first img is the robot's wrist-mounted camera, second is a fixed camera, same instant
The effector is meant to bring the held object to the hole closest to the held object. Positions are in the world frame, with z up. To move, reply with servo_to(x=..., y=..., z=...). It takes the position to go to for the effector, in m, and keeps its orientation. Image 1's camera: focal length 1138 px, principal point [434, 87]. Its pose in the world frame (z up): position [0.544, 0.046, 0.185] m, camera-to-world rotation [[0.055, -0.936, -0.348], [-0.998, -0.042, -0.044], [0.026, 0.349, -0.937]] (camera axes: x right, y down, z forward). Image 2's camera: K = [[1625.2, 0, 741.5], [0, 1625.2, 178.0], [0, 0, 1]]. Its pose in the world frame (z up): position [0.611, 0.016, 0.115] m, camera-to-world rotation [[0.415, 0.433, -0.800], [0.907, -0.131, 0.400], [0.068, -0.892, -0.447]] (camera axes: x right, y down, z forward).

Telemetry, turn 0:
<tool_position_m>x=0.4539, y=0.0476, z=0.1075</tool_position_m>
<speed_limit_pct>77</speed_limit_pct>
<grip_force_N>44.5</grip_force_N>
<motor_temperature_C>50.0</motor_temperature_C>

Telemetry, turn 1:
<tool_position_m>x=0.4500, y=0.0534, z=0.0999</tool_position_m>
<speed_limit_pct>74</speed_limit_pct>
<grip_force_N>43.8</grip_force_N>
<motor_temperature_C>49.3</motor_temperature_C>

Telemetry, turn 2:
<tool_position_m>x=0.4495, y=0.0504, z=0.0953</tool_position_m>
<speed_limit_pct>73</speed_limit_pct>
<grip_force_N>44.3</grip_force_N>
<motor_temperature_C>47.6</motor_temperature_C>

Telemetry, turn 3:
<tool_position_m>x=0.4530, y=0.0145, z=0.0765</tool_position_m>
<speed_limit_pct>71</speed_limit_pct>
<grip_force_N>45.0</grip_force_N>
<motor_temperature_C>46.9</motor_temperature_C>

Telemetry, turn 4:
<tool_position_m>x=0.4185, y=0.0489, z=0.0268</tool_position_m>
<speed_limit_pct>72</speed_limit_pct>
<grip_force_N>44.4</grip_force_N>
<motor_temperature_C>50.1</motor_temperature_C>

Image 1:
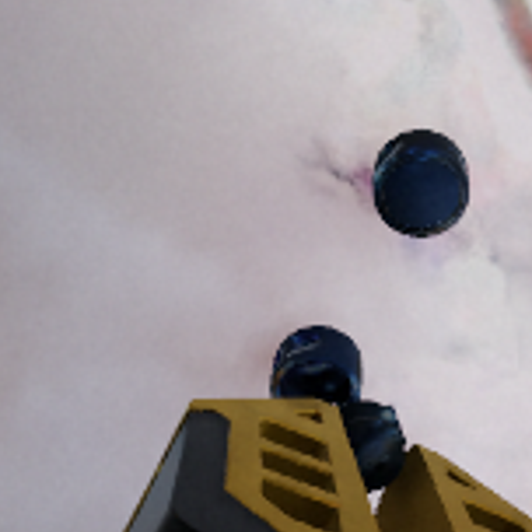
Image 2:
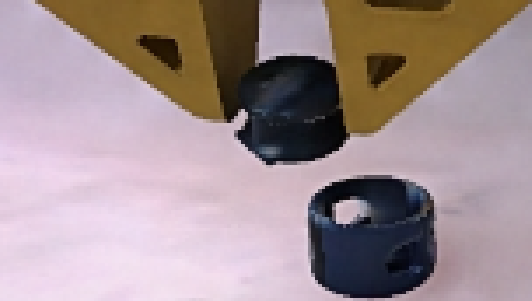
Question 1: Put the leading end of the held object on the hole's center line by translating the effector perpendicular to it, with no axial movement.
servo_to(x=0.4185, y=0.0578, z=0.0268)

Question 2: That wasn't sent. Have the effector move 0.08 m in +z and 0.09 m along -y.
servo_to(x=0.4185, y=-0.0411, z=0.1068)
